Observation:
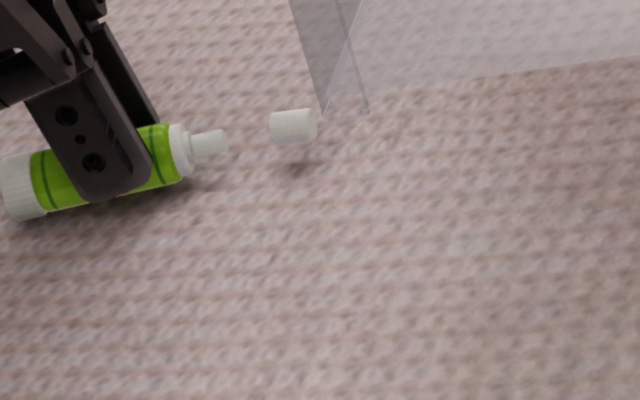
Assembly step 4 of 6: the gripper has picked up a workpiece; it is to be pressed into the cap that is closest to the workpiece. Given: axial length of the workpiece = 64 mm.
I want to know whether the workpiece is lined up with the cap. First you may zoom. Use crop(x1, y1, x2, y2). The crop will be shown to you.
crop(90, 40, 290, 240)
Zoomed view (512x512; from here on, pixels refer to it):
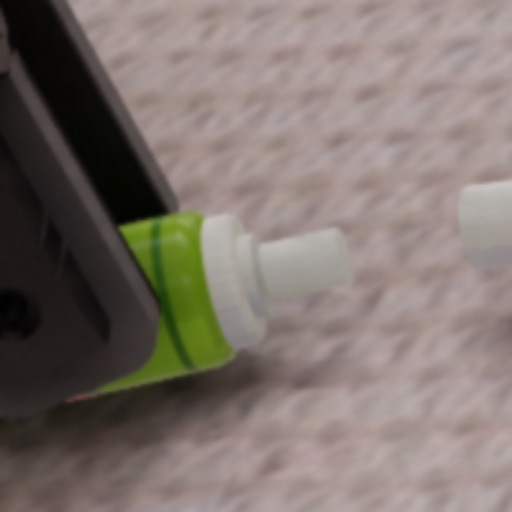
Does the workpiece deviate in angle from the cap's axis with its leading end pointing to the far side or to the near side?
far side
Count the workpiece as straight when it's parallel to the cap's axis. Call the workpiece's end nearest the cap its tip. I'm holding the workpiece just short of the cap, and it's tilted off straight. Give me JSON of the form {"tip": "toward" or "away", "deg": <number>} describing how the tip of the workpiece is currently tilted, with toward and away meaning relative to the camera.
{"tip": "away", "deg": 9}
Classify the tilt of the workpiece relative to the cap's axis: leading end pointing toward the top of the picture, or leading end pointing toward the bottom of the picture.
up
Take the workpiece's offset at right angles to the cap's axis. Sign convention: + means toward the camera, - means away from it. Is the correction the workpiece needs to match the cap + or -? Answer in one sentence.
The correction is -.
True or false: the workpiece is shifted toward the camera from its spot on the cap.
True
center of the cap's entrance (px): (472, 227)
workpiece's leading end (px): (344, 255)
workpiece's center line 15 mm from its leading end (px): (214, 285)
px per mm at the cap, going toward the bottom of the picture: 9.1
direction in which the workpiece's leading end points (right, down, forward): [0.96, -0.22, -0.15]
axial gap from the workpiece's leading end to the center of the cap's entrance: 14.4 mm
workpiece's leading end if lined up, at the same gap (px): (349, 243)
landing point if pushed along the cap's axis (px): (468, 240)
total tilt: 11 degrees
